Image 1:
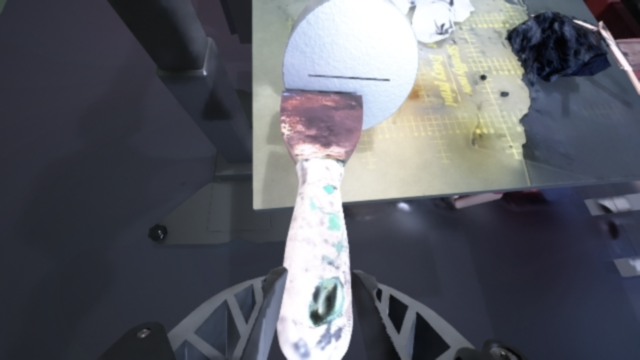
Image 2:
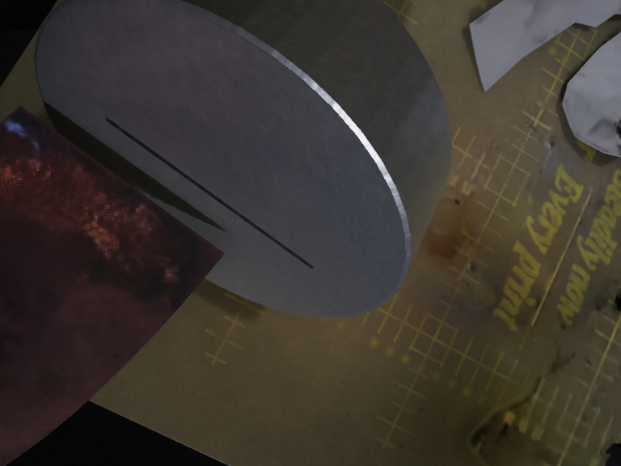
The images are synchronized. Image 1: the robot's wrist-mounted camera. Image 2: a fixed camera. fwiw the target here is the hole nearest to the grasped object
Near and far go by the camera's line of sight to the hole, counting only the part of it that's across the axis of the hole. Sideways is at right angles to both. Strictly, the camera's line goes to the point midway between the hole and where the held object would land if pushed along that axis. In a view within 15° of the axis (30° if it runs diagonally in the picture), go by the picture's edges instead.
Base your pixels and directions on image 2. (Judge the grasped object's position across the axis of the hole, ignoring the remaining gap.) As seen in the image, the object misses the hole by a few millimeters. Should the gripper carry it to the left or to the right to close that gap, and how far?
To the right, 23 mm
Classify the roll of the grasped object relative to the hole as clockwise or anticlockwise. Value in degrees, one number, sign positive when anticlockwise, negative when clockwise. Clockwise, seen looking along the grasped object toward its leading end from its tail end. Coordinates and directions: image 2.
0
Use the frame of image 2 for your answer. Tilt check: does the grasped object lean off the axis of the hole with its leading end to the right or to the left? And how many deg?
1 degree right
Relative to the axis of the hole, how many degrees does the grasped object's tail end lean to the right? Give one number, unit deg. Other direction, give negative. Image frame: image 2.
-1
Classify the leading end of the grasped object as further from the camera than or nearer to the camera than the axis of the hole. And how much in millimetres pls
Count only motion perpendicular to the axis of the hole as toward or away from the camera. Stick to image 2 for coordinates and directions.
17 mm further
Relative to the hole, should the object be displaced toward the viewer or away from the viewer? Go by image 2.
Toward the viewer
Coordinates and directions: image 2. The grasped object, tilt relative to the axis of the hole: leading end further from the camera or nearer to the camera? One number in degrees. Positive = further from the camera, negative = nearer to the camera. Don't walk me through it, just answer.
-1
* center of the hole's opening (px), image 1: [349, 77]
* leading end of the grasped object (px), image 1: [322, 93]
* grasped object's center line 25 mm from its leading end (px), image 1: [322, 106]
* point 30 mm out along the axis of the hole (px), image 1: [352, 92]
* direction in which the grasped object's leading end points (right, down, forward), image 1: [0.02, -0.74, 0.67]
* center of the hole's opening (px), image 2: [212, 195]
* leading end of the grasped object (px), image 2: [125, 181]
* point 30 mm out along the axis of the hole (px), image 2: [156, 266]
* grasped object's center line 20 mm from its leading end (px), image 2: [83, 225]
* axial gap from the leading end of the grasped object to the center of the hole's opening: 7 mm
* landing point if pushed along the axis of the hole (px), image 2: [139, 167]
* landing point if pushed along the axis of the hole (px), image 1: [322, 89]
